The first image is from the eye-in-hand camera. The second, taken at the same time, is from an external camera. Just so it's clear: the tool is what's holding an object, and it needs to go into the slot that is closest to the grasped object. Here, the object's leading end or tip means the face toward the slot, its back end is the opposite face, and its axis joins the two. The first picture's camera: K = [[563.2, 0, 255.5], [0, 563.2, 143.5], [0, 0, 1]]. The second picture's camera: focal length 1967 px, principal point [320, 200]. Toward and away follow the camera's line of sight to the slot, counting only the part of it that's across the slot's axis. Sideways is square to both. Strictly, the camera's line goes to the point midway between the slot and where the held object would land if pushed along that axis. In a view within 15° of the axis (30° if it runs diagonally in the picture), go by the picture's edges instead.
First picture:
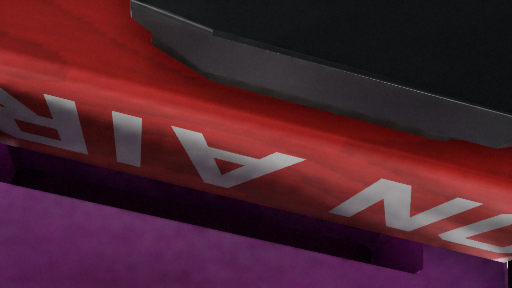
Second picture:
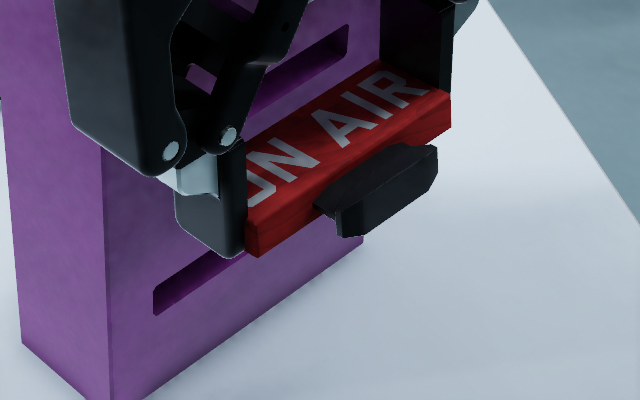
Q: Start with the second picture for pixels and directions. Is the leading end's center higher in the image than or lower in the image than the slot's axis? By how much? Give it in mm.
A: 2.9 mm lower
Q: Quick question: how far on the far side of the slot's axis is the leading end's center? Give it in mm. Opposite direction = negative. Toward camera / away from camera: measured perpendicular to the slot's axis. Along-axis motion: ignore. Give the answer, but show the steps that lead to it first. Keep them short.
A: The second picture: leading end at [283, 133], slot at [253, 98]
The first picture: leading end at [267, 165], slot at [214, 192]
Let g be the gap along the axis, d the offset away from the second picture's camera, and s the offset downward in the second picture
s ≈ 2.9 mm
In the second picture it looks 12.1 mm out along the axis: 0.85 g + 0.52 d = 12.1
In the first picture it looks 5.4 mm across the axis (right is positive): -0.74 d + 0.67 s = 5.4
Solving: g = 17.1 mm, d = -4.7 mm
=> -4.7
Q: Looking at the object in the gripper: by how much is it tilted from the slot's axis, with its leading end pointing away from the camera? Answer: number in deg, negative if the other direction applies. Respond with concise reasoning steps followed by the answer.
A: If it were straight, the object would be seen about 60° from end-on
It's seen about 52° from end-on
Its back end leans 60 - 52 = 8° toward the camera, so its leading end points away from the camera
=> 8
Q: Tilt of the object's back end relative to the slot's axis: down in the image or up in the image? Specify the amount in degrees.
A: 6° up
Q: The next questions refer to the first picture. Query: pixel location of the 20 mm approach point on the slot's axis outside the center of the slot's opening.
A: [238, 135]
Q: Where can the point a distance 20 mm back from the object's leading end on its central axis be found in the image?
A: [308, 113]
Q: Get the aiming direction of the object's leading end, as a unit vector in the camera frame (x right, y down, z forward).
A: [-0.20, 0.31, 0.93]
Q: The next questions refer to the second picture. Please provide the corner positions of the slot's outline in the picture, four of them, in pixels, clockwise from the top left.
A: [150, 145], [349, 21], [346, 56], [151, 179]
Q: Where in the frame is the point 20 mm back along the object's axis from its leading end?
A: [336, 162]
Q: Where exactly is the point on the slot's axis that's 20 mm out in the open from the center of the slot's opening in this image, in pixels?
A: [304, 135]
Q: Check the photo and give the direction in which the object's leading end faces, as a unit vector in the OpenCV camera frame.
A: [-0.71, -0.40, 0.58]
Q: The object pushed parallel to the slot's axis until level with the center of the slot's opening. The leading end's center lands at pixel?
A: [239, 101]
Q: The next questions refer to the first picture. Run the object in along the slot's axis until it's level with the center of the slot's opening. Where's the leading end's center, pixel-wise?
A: [242, 209]
